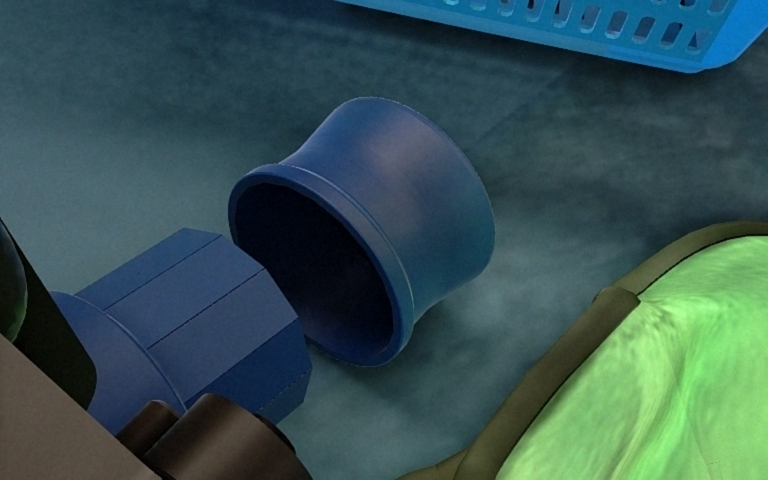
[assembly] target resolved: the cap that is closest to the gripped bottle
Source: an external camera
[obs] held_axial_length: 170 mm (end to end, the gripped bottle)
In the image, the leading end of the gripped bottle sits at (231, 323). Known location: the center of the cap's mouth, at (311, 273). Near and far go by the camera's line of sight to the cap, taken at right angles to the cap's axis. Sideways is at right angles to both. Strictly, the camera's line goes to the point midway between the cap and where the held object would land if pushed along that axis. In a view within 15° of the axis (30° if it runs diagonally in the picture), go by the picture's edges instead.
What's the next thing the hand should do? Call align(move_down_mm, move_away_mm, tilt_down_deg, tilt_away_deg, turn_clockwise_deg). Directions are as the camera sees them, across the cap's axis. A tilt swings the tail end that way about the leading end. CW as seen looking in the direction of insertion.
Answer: align(2.8, -1.3, 4, 8, 0)
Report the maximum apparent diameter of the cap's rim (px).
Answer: 212
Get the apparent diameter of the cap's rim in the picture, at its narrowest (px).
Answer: 104
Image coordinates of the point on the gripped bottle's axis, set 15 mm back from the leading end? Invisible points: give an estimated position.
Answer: (174, 363)
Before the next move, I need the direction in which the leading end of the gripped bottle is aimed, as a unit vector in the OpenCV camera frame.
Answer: [0.61, -0.45, 0.65]
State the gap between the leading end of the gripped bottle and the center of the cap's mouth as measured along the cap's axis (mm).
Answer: 20.0
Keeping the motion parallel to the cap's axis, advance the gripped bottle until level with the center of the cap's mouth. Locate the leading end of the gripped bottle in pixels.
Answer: (300, 265)
